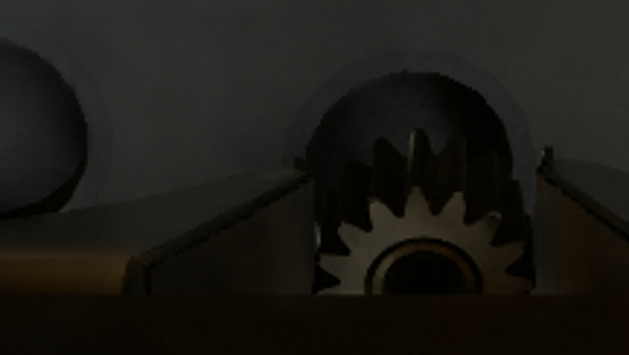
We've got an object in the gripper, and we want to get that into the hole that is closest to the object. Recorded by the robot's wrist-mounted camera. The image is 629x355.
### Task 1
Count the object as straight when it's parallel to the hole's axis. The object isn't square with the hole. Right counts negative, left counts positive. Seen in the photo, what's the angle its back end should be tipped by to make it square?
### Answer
-9°

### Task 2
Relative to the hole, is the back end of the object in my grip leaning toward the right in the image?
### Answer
No
